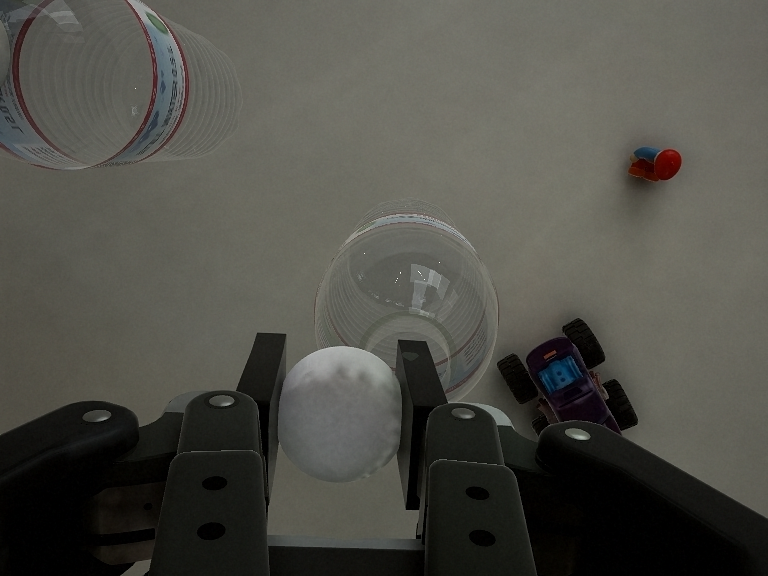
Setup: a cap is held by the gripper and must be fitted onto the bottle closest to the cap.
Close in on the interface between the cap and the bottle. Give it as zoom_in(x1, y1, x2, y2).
zoom_in(180, 200, 490, 510)
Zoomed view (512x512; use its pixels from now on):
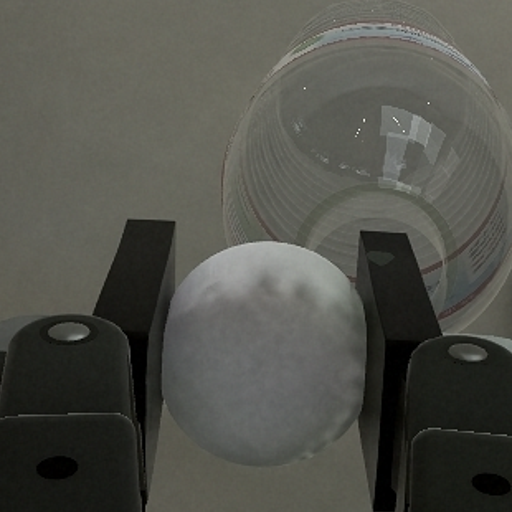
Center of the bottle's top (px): [375, 285]
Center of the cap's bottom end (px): [266, 338]
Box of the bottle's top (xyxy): [303, 217, 447, 352]
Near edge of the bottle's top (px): [382, 216]
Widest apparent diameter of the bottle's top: 143 px
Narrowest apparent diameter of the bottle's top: 134 px
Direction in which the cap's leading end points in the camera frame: [-0.06, -0.22, 0.97]
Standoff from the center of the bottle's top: 22 mm
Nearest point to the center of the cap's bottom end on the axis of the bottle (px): [378, 340]
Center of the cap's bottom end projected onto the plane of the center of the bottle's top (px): [277, 284]
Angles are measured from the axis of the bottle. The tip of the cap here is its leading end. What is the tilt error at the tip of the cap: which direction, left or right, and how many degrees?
Left, 5°
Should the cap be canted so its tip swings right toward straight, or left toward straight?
Right
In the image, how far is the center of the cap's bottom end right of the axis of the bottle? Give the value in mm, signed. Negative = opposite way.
-15
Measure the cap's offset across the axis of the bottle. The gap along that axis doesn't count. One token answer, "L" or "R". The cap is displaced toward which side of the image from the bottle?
L
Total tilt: 5°
